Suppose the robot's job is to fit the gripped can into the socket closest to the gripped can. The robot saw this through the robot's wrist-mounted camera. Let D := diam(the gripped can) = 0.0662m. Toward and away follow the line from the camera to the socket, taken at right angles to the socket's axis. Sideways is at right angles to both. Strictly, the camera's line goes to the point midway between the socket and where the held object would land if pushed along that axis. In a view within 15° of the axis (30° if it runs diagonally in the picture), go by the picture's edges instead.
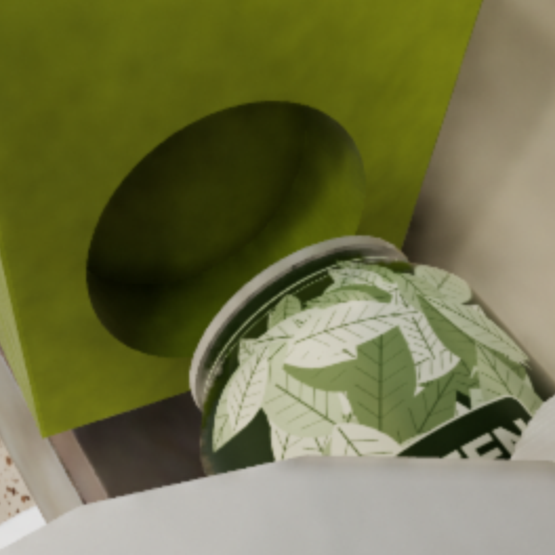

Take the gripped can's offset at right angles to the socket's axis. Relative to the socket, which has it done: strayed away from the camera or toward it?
away

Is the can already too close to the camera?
No

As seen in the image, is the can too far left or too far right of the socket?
Too far right

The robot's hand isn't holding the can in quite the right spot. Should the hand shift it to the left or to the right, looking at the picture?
It should shift it to the left.
